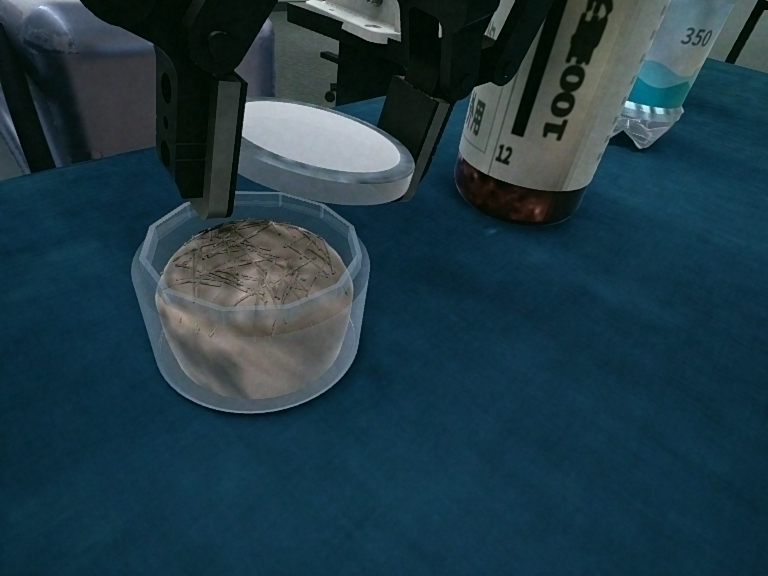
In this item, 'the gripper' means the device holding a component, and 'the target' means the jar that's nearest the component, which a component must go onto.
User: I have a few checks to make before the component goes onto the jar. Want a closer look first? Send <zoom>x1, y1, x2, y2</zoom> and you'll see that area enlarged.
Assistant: <zoom>100, 0, 540, 440</zoom>
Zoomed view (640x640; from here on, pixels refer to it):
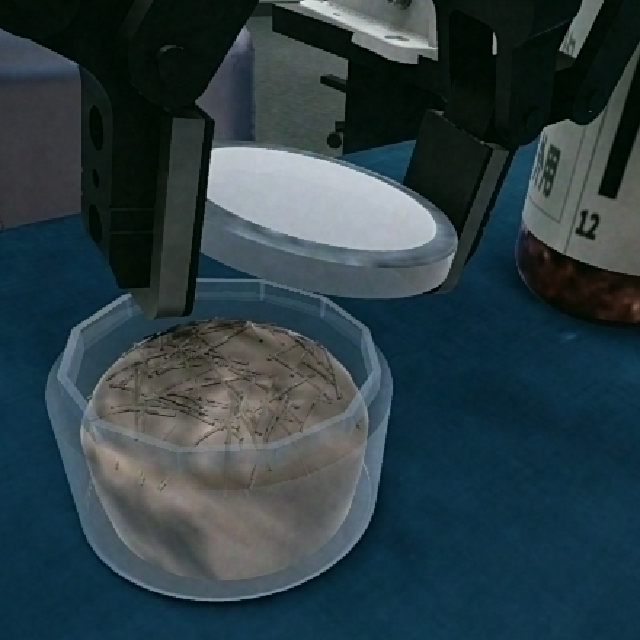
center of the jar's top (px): [227, 350]
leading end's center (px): [310, 226]
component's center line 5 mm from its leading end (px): [315, 204]
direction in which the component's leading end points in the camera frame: [-0.27, 0.79, 0.55]
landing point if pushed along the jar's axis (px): [309, 268]
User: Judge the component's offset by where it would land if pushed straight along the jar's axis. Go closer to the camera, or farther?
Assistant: Closer.
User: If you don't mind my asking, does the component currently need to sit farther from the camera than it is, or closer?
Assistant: closer
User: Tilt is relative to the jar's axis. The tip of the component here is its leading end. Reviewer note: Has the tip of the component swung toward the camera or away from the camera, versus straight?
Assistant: The tip has swung 3° toward the camera.
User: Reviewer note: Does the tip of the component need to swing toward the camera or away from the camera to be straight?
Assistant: The tip needs to swing 3° away from the camera.
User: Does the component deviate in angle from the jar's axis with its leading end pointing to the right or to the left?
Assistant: left
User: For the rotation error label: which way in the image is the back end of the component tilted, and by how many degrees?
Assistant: Right, 9°
